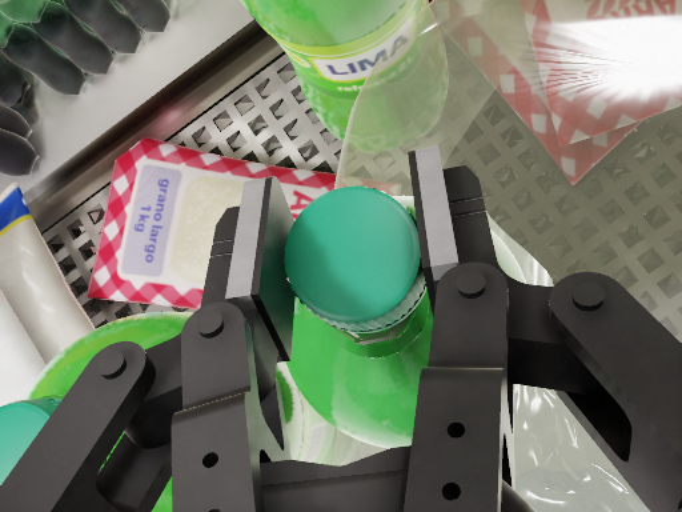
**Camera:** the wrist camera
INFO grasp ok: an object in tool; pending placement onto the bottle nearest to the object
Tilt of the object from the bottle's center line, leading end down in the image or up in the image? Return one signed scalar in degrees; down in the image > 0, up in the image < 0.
+2
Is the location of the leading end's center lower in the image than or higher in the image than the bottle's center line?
Higher
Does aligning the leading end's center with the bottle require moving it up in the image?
No
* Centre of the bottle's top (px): (364, 296)
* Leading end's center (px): (363, 266)
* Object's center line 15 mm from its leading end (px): (352, 253)
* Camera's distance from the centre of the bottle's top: 20.0 cm
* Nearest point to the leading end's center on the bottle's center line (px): (341, 281)
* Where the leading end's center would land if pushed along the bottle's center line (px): (383, 283)
